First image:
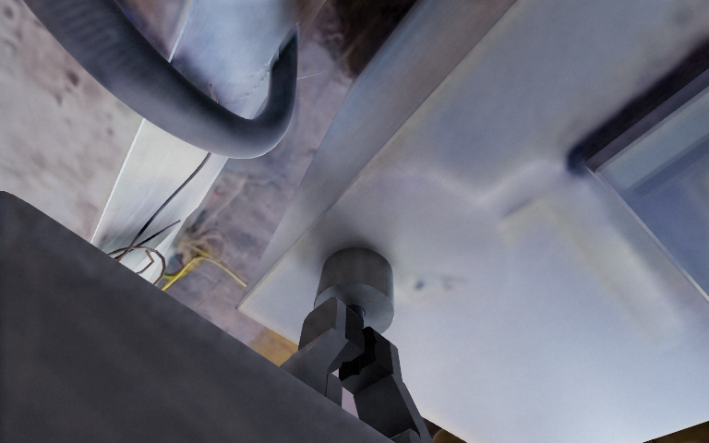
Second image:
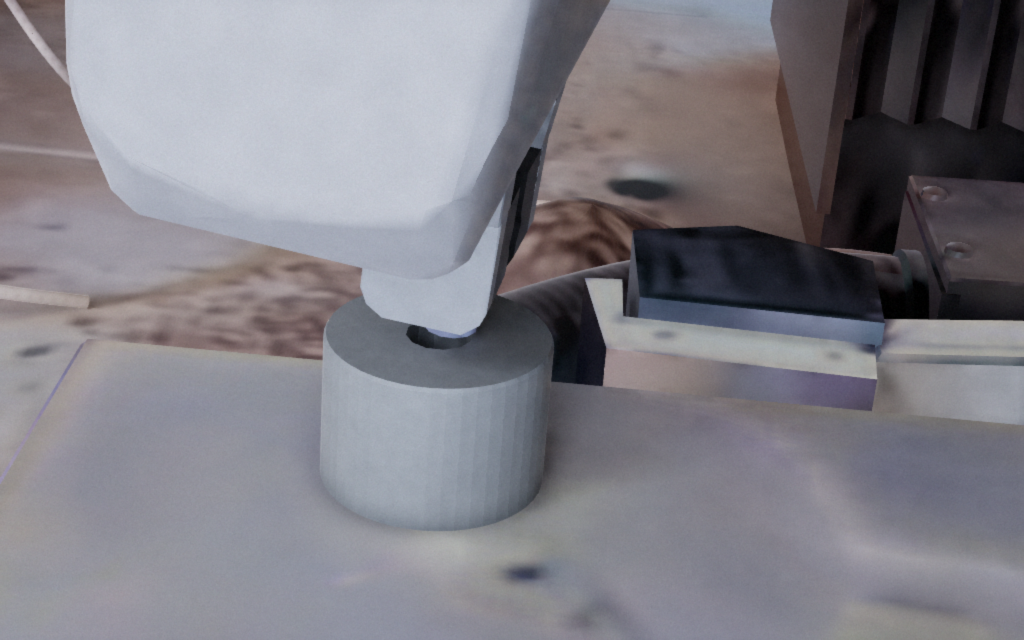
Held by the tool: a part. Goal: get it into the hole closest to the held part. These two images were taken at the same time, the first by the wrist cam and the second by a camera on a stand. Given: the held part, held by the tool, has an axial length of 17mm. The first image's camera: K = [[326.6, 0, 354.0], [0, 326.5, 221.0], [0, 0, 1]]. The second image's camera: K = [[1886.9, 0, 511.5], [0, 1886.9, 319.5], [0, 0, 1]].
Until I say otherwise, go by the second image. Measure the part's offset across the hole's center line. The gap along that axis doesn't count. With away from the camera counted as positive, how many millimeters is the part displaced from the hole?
1 mm
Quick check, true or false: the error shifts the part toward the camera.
False
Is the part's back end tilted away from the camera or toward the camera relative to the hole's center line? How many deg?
toward, 1.1°
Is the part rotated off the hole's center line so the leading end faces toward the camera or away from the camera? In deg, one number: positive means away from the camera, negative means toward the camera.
1.1
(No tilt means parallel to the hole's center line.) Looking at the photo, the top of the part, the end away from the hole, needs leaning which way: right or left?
left
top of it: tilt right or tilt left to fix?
left
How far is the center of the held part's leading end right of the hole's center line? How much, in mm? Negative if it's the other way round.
2
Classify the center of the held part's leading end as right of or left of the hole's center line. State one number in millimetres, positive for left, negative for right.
-2
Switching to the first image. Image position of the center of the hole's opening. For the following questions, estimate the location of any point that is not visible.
(353, 313)
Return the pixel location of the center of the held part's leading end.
(354, 312)
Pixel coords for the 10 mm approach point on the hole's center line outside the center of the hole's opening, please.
(351, 332)
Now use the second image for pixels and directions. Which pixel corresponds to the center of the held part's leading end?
(450, 325)
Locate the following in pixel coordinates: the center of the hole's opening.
(439, 334)
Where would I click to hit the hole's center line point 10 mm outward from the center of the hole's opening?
(442, 272)
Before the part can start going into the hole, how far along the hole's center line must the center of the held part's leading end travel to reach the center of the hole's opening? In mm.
1 mm
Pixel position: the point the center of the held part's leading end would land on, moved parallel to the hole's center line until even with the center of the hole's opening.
(450, 332)
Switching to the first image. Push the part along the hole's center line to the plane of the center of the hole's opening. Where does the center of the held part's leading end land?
(354, 310)
